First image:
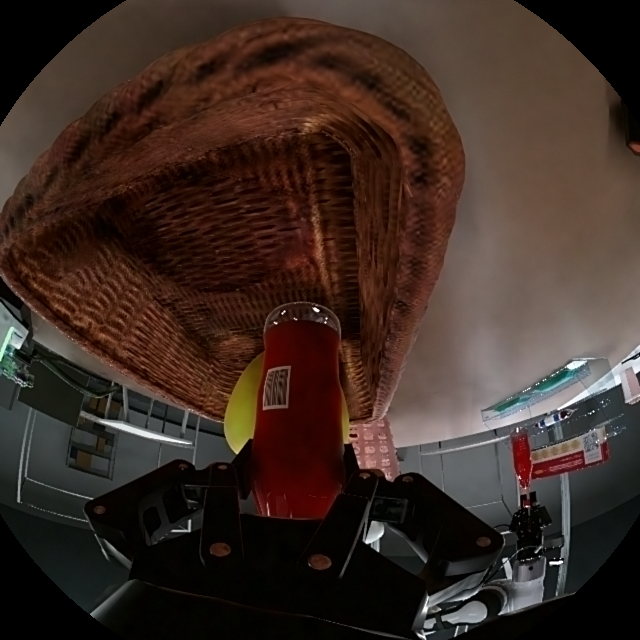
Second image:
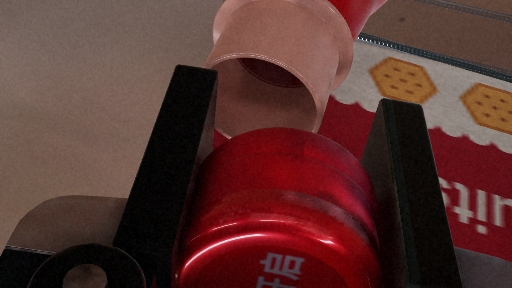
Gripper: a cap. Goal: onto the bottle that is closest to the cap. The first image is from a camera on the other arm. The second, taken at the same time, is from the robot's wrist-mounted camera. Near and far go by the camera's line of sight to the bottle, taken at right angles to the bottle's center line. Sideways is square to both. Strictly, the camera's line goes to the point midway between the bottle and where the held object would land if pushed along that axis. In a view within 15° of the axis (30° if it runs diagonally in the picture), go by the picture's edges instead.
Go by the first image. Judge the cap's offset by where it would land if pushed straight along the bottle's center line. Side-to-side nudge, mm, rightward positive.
-6.9 mm
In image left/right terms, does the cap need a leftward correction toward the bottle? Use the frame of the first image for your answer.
Yes
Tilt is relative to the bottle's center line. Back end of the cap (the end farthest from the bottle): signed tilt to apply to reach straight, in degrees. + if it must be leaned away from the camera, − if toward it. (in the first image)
15°
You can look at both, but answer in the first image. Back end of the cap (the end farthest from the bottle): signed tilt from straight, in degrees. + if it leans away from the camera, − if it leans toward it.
-15°
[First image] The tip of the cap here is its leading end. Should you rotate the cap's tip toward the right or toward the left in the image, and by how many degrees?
Toward the left, 3°
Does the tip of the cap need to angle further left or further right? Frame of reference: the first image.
Further left
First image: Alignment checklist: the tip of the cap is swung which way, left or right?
right
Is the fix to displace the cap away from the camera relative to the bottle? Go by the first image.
Yes
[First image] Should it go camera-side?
No.
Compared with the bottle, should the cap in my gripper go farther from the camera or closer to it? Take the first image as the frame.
It should go farther from the camera.
